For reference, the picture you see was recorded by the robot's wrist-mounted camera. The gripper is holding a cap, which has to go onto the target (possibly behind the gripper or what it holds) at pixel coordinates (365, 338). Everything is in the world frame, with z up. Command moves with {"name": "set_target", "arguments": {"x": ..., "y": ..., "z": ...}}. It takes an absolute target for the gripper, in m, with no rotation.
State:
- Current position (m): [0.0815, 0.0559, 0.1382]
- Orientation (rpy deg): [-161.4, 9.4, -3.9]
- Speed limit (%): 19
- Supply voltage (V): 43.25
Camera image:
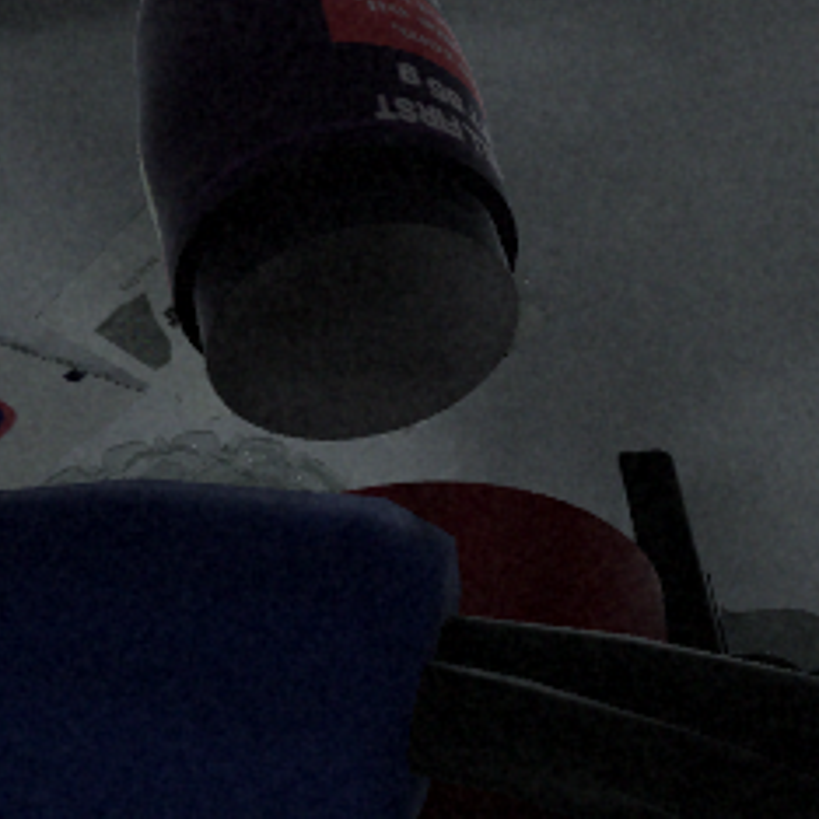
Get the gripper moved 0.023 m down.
{"name": "set_target", "arguments": {"x": 0.0815, "y": 0.0559, "z": 0.1152}}

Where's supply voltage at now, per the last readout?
43.25 V

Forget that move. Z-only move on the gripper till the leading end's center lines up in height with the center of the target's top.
{"name": "set_target", "arguments": {"x": 0.0815, "y": 0.0559, "z": 0.0873}}
